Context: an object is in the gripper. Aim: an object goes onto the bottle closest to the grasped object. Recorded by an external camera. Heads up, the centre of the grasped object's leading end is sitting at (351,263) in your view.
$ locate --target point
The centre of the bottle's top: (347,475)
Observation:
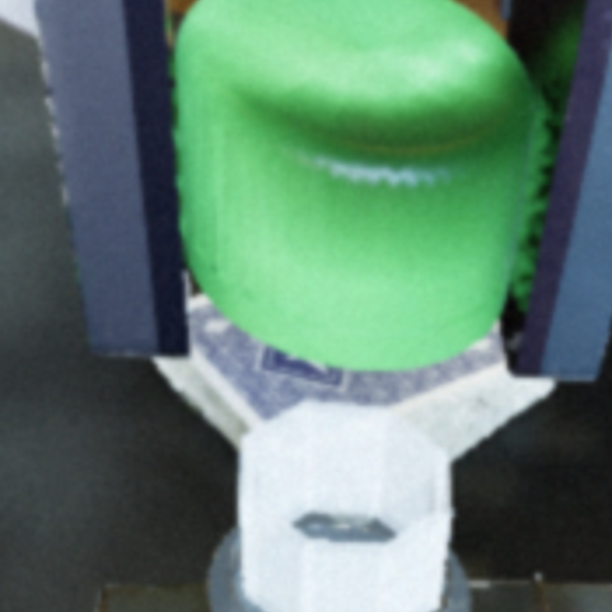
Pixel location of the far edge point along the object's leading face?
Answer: (356,168)
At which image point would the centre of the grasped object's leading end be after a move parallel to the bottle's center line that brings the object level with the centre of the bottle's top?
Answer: (342,442)
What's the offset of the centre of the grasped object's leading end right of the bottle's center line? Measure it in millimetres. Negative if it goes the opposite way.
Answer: -0.6
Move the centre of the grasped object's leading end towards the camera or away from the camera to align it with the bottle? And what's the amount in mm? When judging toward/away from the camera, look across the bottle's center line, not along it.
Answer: towards, 4.2 mm
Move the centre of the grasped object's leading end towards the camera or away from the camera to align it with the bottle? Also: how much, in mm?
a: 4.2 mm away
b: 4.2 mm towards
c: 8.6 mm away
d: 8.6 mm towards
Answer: b
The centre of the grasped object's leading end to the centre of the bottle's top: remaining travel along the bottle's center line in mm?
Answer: 19.1 mm
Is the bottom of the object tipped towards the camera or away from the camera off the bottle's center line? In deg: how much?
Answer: away, 1°
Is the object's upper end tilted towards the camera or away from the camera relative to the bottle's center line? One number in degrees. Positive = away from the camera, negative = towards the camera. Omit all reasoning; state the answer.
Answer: -1
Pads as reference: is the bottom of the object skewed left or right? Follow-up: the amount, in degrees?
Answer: 0°
